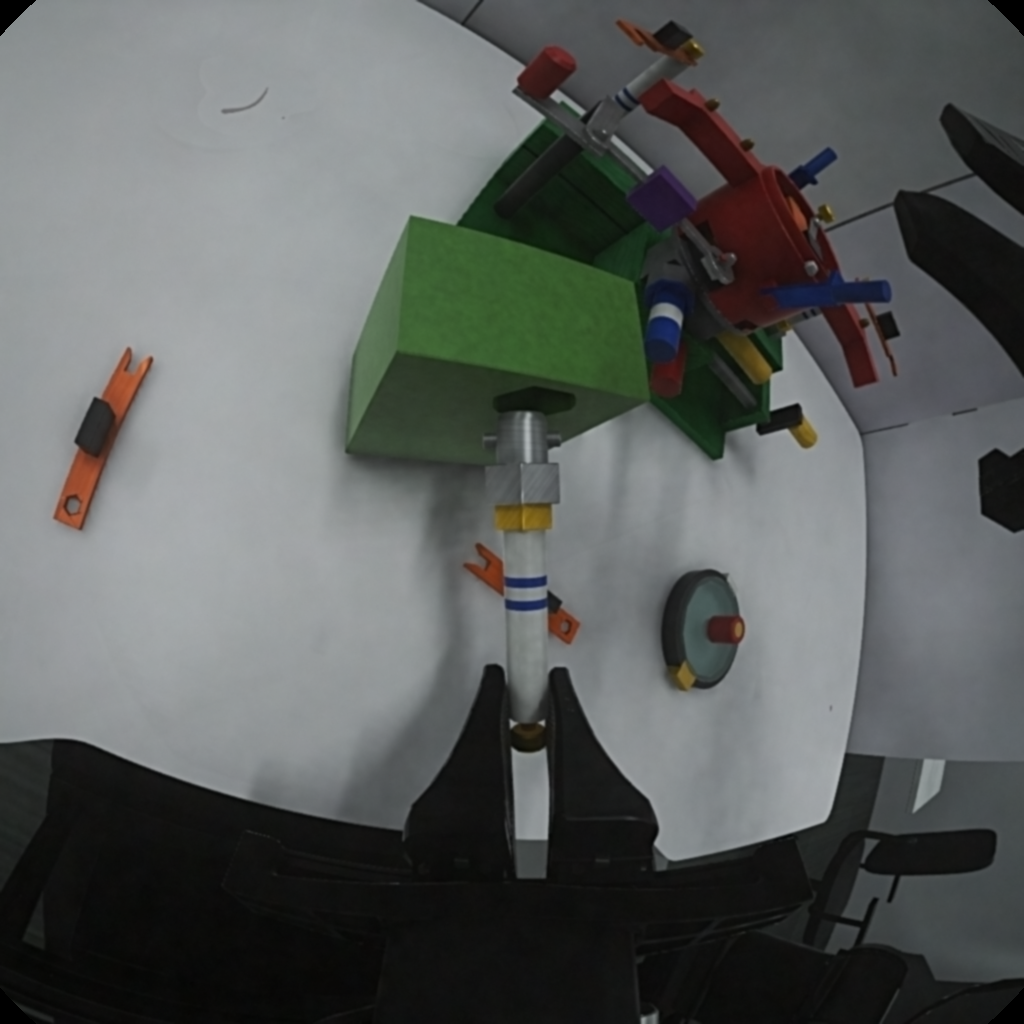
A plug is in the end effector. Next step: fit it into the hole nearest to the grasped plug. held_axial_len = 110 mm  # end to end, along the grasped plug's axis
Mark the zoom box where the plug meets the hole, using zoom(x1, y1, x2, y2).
zoom(270, 280, 680, 690)
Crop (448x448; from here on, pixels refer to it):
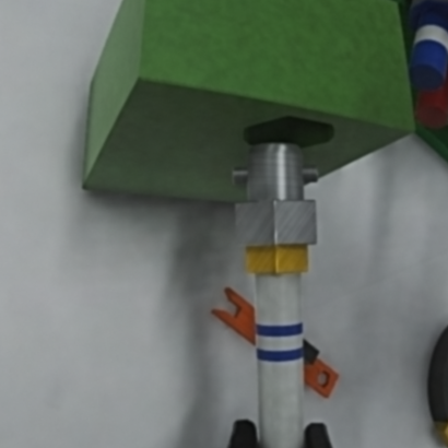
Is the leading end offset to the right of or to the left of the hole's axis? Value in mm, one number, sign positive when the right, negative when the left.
-4
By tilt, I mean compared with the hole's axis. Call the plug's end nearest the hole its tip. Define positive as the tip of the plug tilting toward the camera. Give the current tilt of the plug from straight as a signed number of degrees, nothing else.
10
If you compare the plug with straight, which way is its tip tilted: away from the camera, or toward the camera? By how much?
Toward the camera, 10 degrees
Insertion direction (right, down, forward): [-0.02, -0.99, 0.15]
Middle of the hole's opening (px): [288, 134]
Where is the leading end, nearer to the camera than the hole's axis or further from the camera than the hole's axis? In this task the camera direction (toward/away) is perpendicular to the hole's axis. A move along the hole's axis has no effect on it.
Further
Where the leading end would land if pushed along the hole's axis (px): [274, 137]
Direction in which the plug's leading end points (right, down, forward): [-0.03, -1.00, -0.02]
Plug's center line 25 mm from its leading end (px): [276, 234]
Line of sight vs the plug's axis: 80°
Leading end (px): [274, 147]
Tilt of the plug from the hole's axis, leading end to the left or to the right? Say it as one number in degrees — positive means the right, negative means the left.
0
